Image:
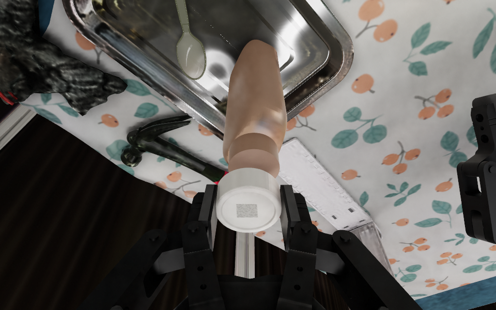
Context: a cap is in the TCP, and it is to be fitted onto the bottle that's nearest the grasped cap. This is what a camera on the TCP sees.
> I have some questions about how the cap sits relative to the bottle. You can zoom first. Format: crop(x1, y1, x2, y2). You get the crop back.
crop(160, 120, 290, 250)
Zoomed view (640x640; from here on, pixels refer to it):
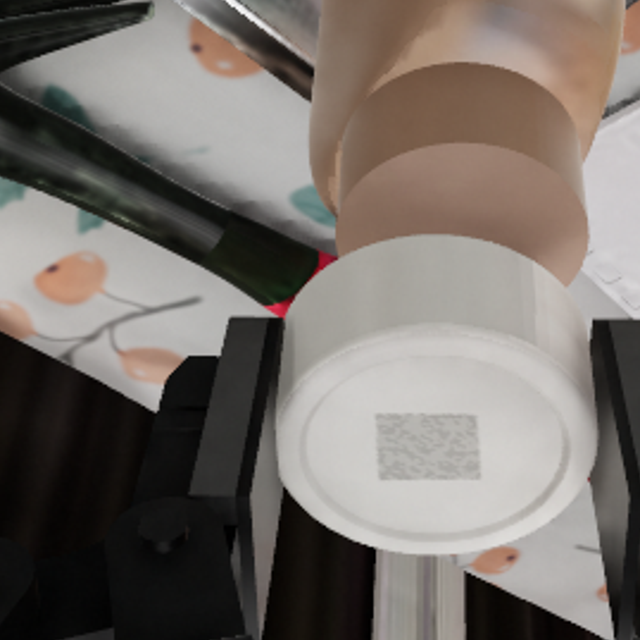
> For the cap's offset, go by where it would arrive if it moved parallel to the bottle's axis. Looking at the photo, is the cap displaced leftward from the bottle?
Yes
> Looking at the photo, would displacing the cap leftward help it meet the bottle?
No
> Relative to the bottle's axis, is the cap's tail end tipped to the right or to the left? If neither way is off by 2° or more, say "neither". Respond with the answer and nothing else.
neither
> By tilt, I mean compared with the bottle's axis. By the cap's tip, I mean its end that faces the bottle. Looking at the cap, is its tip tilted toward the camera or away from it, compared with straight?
away
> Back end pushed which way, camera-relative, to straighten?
Away from the camera.
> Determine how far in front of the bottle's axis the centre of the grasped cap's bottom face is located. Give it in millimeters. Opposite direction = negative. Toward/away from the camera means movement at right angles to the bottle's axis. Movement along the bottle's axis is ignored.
0.0
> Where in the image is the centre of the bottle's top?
x=462, y=240
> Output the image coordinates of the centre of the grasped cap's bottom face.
x=433, y=352
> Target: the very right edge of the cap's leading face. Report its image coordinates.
x=588, y=351
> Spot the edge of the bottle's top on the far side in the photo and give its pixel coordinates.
x=461, y=328
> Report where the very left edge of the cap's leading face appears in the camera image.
x=279, y=354
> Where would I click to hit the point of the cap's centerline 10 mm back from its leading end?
x=434, y=407
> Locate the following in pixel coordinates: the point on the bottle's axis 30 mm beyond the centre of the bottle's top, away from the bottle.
x=464, y=403
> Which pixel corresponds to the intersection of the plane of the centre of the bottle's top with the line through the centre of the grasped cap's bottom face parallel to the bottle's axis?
x=434, y=241
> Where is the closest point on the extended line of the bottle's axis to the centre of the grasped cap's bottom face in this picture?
x=463, y=352
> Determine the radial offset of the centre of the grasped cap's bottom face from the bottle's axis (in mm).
4.0 mm
